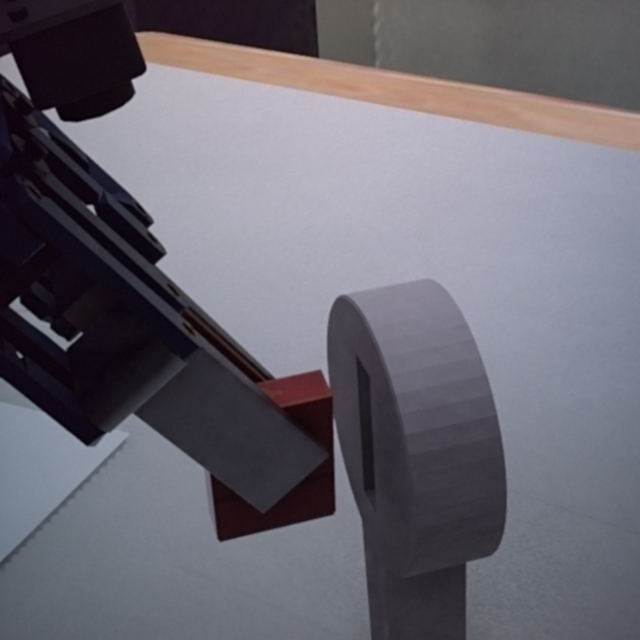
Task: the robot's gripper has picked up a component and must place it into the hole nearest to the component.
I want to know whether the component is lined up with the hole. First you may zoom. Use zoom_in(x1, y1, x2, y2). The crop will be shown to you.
zoom_in(190, 260, 460, 530)
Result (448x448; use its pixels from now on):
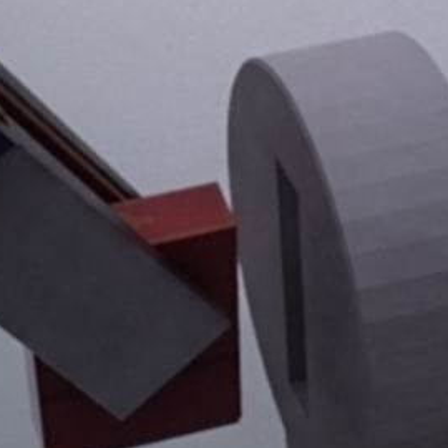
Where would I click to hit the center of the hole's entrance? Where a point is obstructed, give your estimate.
(292, 291)
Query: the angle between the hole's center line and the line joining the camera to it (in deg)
77
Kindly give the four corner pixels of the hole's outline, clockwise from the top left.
(275, 155), (297, 192), (310, 423), (288, 381)
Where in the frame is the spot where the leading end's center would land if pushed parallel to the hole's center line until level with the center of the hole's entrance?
(308, 288)
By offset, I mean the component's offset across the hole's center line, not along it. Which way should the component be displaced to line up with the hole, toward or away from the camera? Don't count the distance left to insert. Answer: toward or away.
away
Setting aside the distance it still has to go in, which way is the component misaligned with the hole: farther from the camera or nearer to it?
Nearer
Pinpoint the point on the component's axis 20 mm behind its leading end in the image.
(104, 334)
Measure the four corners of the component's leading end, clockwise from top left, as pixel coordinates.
(217, 179), (237, 226), (243, 424), (224, 377)
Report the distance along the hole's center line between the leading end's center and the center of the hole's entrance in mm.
12.5 mm
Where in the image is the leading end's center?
(230, 305)
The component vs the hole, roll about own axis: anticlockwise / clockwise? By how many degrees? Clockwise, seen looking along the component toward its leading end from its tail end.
10° clockwise
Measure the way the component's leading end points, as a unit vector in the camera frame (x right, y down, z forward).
[0.96, -0.20, 0.20]
